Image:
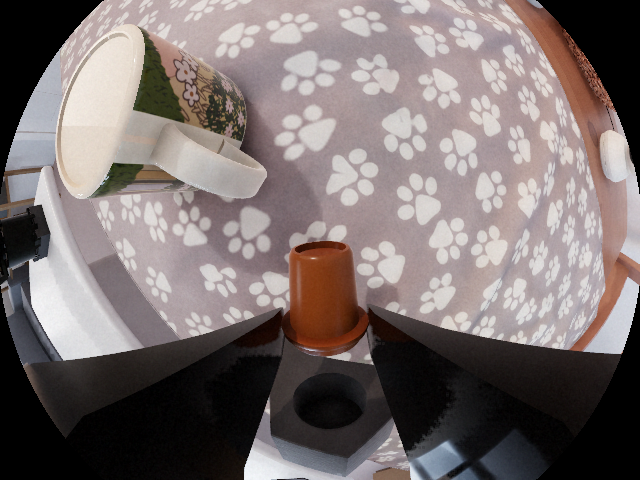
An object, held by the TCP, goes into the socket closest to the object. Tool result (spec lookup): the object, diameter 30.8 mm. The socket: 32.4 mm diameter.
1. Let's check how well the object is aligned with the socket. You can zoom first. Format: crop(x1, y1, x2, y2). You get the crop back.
crop(170, 150, 500, 480)
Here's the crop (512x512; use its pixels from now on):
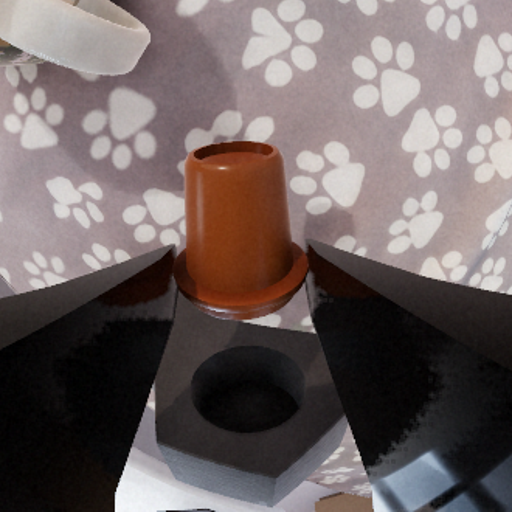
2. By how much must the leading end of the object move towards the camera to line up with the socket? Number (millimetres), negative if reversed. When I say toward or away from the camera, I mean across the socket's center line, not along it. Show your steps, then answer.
Leading end at (241, 284), socket at (247, 385)
Gap along the axis ≈ 34.4 mm
Pushed straight in, it lands at (245, 372)
Its miss has a component of 13.2 px further from the camera
Scale that way ≈ 2.61 px/mm
Offset = 13.2 / 2.61 = 5.1 mm
So: 5.1
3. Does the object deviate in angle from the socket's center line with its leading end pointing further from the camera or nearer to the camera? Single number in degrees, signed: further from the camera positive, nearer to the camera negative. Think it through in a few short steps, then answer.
Leading end at (241, 284)
30 mm back along its center line: (234, 162)
If it were straight, that would be at (235, 163)
The difference has a component of 0.7 px further from the camera
At about 1.52 px/mm, that's 0.7 / 1.52 = 0.5 mm
Its tail end leans asin(0.5 / 30) = 1° that way, so its leading end points nearer to the camera
So: -1
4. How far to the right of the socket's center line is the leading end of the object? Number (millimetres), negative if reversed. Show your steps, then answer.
Leading end at (241, 284), socket at (247, 385)
Gap along the axis ≈ 34.4 mm
Pushed straight in, it lands at (245, 372)
Its miss has a component of 1.4 px to the left
Scale that way ≈ 3.53 px/mm
Offset = 1.4 / 3.53 = 0.4 mm
So: -0.4
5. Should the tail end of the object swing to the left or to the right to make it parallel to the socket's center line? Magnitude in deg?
0°
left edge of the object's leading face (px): (185, 286)
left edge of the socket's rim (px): (190, 386)
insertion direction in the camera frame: [0.05, 0.97, 0.24]
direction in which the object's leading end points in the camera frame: [0.06, 0.97, 0.22]
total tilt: 1°
